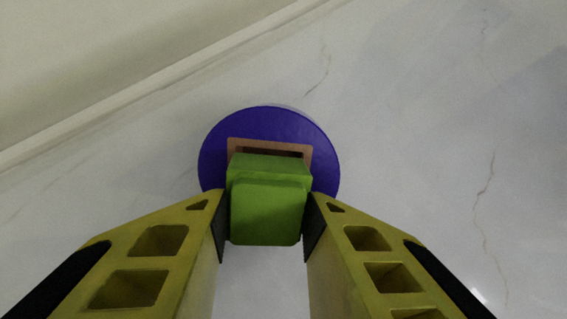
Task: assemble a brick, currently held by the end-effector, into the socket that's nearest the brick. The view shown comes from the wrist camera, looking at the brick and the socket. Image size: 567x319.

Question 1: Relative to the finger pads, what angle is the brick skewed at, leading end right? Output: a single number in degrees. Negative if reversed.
0
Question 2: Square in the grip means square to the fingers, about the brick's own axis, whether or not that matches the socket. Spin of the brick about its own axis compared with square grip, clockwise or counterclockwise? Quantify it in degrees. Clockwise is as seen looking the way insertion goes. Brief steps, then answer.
Across its leading end, its midline runs from (231, 183) to (298, 188)
Square in the fingers, that would run from (231, 184) to (298, 187)
So it's rolled about 1° clockwise
=> 1 degree clockwise
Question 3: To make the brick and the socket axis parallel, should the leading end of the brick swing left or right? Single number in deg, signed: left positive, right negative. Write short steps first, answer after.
Leading end at (265, 186)
20 mm back along its center line: (266, 211)
If it were straight, that would be at (258, 210)
The difference has a component of 8.4 px right
At about 2.6 px/mm, that's 8.4 / 2.6 = 3.2 mm
Its back end leans asin(3.2 / 20) = 9° that way, so its leading end points left
=> -9
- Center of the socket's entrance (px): (267, 180)
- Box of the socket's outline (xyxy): [235, 145, 304, 211]
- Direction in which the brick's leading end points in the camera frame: [-0.10, -0.36, 0.93]
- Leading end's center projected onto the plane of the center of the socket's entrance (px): (267, 180)
